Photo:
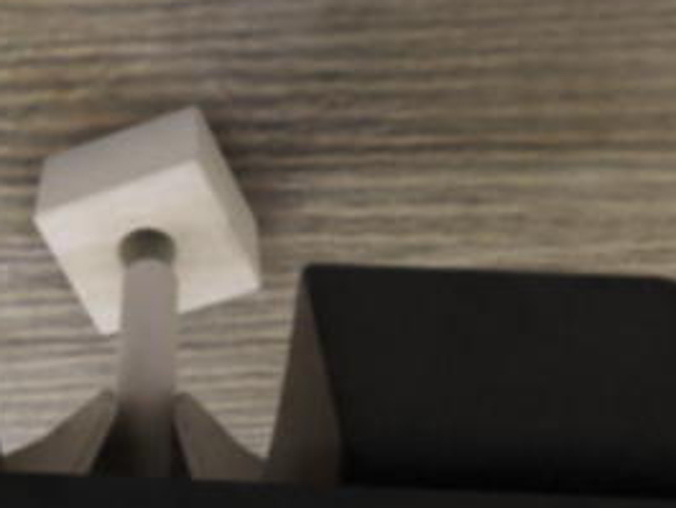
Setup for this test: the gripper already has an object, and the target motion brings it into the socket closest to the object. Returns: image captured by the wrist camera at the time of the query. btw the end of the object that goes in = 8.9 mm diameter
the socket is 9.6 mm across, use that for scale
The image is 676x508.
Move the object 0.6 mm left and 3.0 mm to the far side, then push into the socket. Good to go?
Yes. It's already straight, so go ahead.

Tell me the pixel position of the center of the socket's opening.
(147, 253)

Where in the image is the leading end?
(150, 277)

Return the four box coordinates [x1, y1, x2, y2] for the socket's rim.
[118, 230, 176, 275]

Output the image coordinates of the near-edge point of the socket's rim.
(149, 230)

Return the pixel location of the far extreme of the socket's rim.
(146, 276)

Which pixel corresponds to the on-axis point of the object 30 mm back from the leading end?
(141, 461)

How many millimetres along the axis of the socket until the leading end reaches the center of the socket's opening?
8.0 mm

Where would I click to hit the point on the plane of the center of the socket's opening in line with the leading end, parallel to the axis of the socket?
(152, 239)

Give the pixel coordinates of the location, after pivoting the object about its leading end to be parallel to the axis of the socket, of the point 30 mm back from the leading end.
(142, 458)
